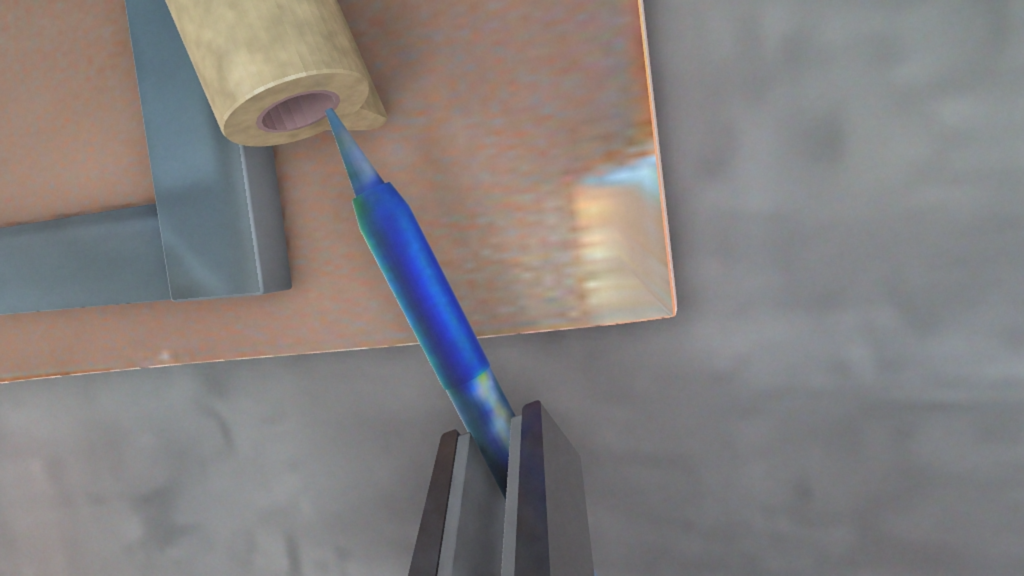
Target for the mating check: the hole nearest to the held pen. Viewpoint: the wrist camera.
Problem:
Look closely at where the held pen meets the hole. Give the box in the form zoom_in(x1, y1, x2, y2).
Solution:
zoom_in(220, 40, 480, 300)
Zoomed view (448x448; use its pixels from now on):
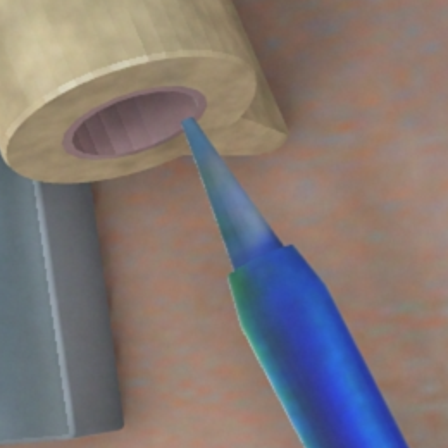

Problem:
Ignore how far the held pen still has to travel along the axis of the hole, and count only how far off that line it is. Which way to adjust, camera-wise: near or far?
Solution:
Far.

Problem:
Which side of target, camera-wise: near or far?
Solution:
Near.

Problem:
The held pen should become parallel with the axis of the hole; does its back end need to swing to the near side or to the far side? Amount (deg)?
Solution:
near side, 7°

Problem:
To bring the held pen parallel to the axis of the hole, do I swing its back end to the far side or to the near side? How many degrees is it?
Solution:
near side, 7°

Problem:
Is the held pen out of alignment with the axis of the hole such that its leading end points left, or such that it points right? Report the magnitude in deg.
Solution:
left, 4°
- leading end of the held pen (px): (187, 120)
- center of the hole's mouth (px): (136, 124)
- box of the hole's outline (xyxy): [72, 91, 197, 155]
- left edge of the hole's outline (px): (73, 146)
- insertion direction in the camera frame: [-0.40, -0.92, 0.01]
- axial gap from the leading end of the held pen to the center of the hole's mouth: 0.3 cm
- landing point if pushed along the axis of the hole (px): (178, 100)
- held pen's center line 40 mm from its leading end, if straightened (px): (320, 428)
